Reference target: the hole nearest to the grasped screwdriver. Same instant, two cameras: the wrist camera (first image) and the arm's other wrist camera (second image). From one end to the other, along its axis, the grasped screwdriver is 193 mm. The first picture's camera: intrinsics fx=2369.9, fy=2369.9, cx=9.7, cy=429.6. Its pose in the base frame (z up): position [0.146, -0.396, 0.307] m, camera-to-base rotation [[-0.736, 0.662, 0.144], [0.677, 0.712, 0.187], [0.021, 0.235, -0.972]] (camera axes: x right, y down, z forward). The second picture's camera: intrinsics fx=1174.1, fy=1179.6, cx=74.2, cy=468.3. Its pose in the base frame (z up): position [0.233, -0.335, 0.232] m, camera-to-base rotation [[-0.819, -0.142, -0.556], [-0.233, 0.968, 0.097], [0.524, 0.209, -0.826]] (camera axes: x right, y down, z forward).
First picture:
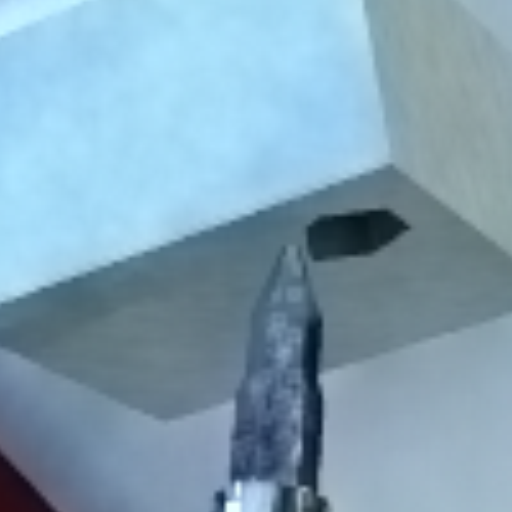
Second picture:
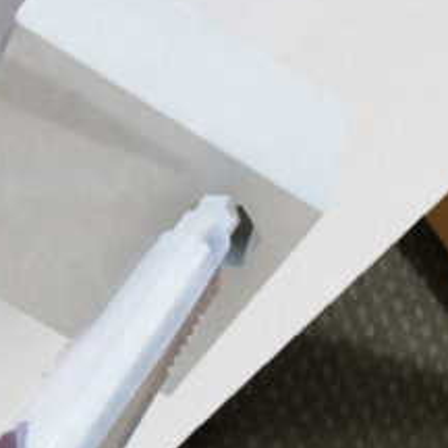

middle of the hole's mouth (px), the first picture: (347, 235)
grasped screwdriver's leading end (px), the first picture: (291, 249)
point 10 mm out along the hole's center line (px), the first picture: (367, 349)
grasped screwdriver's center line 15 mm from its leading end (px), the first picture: (278, 423)
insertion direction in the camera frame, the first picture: [-0.11, -0.94, 0.33]
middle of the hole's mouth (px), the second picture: (220, 234)
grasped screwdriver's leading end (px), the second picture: (227, 199)
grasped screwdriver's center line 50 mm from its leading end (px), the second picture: (87, 405)
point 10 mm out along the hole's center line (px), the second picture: (203, 283)
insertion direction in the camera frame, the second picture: [0.27, -0.70, 0.66]
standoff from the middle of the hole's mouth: 2.5 mm
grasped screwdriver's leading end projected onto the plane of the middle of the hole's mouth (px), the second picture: (231, 187)
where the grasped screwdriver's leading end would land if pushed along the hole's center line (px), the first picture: (287, 221)

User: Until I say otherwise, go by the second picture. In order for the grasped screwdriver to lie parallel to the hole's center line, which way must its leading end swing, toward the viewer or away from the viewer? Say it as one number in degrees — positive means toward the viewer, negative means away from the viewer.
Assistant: +12

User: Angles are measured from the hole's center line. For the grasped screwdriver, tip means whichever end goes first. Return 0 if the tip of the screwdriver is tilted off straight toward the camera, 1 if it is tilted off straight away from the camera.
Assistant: 1

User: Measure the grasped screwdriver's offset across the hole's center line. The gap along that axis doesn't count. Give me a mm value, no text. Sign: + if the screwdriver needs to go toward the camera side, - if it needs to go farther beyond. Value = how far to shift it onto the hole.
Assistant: -6.8

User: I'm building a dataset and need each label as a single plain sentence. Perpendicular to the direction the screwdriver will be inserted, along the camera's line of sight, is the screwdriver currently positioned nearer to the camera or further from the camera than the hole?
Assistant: It is positioned nearer to the camera.

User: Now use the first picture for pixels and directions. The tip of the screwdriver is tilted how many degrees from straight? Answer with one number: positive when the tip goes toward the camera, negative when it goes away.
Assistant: -5°

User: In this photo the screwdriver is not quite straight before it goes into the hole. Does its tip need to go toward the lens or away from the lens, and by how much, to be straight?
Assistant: Toward the lens, 5°
